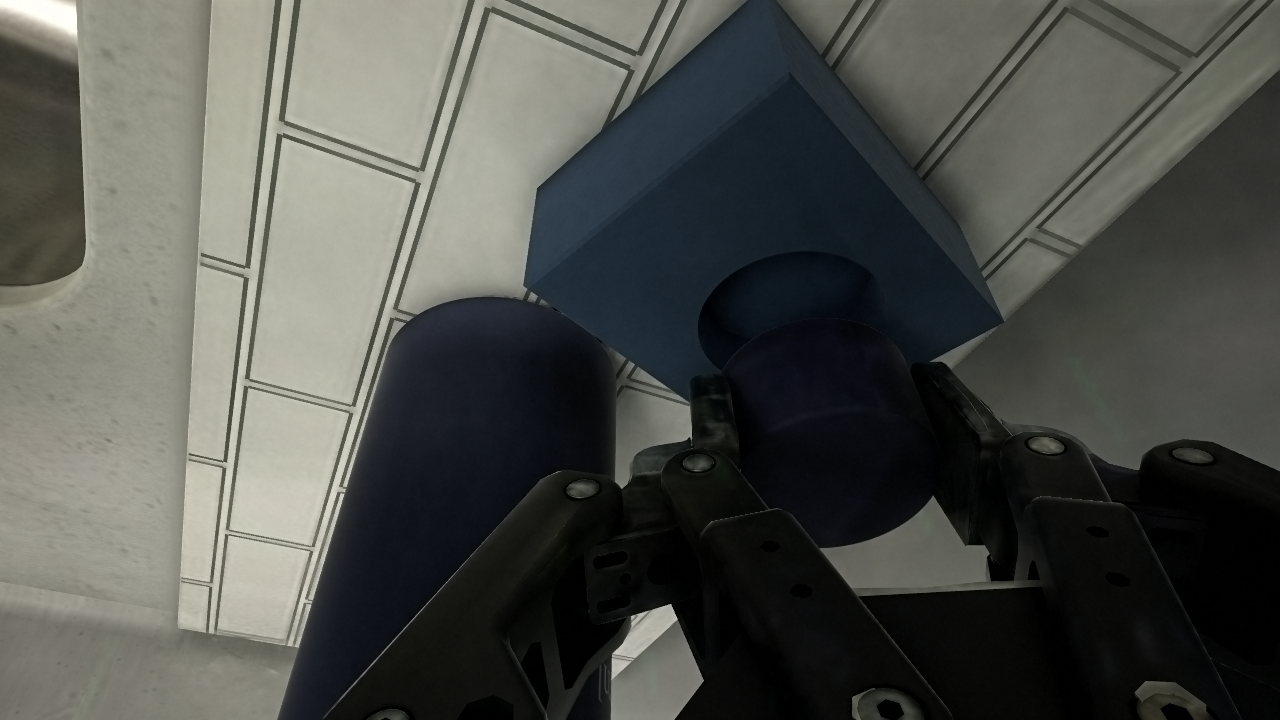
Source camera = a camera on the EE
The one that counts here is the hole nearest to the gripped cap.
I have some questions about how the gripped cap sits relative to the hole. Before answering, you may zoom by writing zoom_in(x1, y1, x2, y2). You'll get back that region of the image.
zoom_in(570, 130, 1020, 580)
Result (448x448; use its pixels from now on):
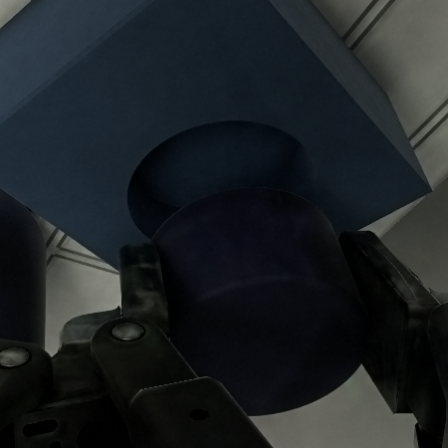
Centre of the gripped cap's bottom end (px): (238, 259)
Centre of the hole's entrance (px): (220, 193)
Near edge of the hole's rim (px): (206, 123)
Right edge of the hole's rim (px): (316, 174)
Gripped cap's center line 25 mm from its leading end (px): (259, 346)
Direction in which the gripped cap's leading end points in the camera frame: [-0.01, -0.66, 0.75]

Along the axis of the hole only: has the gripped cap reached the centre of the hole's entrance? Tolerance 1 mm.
No
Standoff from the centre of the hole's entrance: 16 mm
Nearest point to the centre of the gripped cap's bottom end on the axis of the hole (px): (230, 244)
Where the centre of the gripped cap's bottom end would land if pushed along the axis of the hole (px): (228, 209)

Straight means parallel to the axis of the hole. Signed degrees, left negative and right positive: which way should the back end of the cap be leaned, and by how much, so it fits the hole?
-2°

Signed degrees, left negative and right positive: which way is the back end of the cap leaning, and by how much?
+2°

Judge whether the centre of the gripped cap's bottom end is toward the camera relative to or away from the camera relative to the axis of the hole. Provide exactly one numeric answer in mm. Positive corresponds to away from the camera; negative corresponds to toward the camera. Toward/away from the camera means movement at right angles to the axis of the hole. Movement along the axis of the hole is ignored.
6

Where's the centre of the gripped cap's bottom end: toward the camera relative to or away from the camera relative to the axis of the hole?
Away

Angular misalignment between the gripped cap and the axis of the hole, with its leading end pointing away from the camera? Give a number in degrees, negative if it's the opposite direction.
5

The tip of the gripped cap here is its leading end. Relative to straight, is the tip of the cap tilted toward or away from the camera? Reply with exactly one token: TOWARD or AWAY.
AWAY

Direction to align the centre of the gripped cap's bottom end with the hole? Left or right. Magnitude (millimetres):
Left, 1 mm
